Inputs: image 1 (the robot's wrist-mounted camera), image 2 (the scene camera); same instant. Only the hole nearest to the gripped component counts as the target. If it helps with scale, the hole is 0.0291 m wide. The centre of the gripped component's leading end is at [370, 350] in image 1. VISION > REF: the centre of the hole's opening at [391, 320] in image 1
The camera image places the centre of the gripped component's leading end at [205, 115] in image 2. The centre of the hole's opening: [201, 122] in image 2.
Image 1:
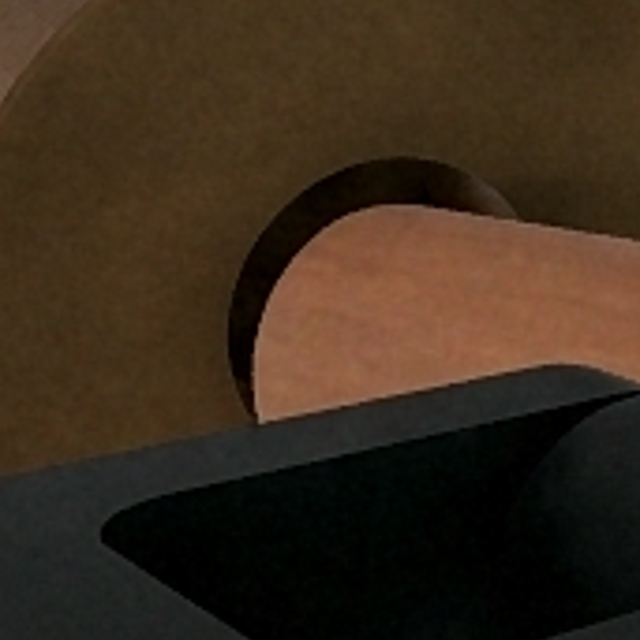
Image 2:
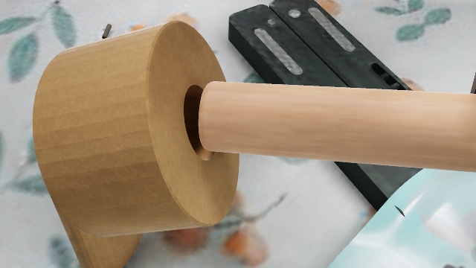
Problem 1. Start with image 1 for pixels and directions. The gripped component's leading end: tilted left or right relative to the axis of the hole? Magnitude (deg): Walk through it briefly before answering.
Leading end at [370, 350]
10 mm back along its center line: [439, 369]
If it were straight, that would be at [409, 383]
The difference has a component of 32.8 px right
At about 11.65 px/mm, that's 32.8 / 11.65 = 2.8 mm
Its rear end leans asin(2.8 / 10) = 16° that way, so its leading end points left
Answer: 16° left
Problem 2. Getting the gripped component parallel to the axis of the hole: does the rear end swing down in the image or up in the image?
Down
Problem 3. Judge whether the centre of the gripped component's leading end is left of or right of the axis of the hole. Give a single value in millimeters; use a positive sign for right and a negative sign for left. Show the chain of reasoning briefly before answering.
Leading end at [370, 350], hole at [391, 320]
Gap along the axis ≈ 3.1 mm
Pushed straight in, it lands at [359, 341]
Its miss has a component of 32.1 px left
Scale that way ≈ 11.0 px/mm
Offset = 32.1 / 11.0 = 2.9 mm
Answer: -2.9
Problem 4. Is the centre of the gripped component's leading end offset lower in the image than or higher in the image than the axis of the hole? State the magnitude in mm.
1.6 mm lower
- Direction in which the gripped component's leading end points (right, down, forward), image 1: [-0.66, -0.02, 0.75]
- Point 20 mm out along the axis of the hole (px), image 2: [250, 113]
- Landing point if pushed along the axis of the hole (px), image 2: [197, 117]
